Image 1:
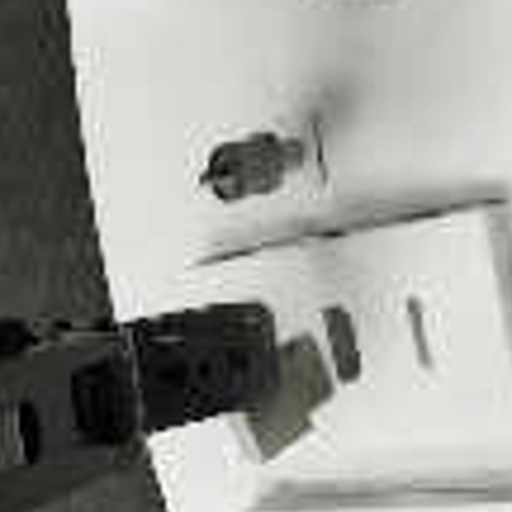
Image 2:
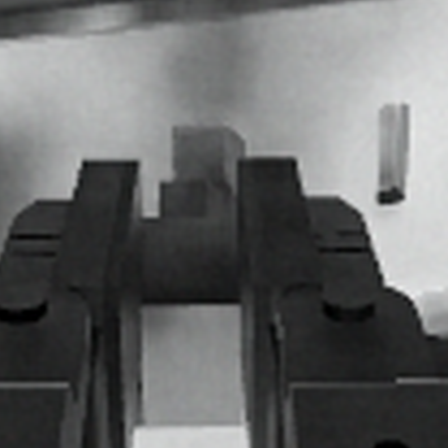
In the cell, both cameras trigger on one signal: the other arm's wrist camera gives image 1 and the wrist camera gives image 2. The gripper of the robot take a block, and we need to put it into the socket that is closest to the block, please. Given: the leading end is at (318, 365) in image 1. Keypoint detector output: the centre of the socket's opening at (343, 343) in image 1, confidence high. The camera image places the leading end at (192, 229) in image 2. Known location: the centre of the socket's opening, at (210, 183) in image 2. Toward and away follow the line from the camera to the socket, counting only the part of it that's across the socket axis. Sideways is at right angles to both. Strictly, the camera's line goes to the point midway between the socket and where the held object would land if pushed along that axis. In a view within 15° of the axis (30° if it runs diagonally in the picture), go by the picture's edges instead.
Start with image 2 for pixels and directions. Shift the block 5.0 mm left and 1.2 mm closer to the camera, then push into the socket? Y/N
No. That move goes the wrong way. Swing the block's back end 16° right and 3° closer to the camera, pivoting on its leading end. Move the block 5.0 mm right and 1.2 mm closer to the camera. Then guide it straight in.
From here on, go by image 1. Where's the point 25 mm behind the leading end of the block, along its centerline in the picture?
(240, 418)
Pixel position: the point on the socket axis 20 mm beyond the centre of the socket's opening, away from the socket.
(287, 370)
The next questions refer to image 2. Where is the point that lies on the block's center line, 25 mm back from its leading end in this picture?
(192, 363)
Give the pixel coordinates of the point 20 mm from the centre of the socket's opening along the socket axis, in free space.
(250, 258)
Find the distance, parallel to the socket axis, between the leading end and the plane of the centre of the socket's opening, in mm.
6.2 mm
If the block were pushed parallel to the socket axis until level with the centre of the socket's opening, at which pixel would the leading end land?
(181, 206)
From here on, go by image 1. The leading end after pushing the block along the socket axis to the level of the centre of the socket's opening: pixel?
(335, 357)
